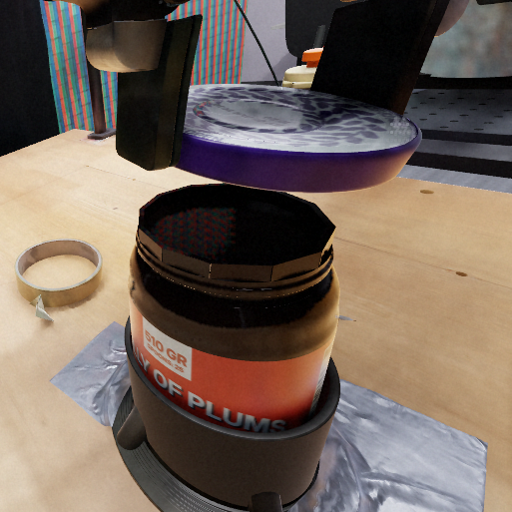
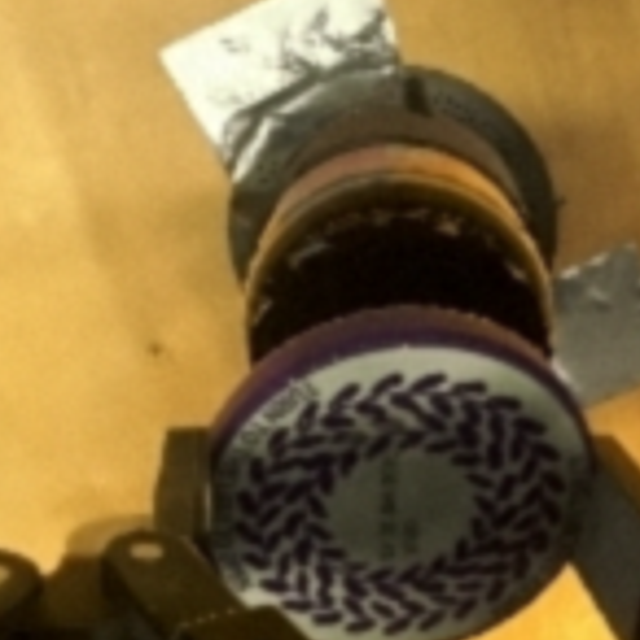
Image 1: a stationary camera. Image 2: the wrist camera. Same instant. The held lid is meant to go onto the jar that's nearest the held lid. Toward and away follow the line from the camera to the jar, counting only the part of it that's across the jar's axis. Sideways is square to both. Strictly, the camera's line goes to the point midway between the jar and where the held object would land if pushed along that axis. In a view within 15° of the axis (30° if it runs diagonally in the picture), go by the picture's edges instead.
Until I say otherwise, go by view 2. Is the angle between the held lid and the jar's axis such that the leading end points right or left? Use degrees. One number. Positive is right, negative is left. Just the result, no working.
-8
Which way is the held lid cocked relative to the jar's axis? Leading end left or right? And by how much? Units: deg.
Left, 8°
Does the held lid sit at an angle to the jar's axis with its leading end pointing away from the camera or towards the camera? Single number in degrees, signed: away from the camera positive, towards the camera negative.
-9
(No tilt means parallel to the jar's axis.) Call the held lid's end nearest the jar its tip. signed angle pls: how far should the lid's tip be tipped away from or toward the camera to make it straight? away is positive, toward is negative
+9°
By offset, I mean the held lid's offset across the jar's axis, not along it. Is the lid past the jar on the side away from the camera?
Yes
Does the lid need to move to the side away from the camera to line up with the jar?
No
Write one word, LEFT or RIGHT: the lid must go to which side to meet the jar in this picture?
RIGHT
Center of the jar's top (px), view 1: [222, 216]
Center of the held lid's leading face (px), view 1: [243, 141]
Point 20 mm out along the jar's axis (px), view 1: [225, 167]
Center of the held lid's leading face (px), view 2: [393, 481]
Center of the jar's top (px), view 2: [400, 375]
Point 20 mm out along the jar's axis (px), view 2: [402, 415]
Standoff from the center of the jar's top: 31.3 mm
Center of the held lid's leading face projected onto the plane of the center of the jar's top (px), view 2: [392, 409]
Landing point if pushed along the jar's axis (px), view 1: [236, 225]
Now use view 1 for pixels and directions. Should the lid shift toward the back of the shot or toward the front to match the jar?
Toward the back
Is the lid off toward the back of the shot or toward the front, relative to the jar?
Toward the front
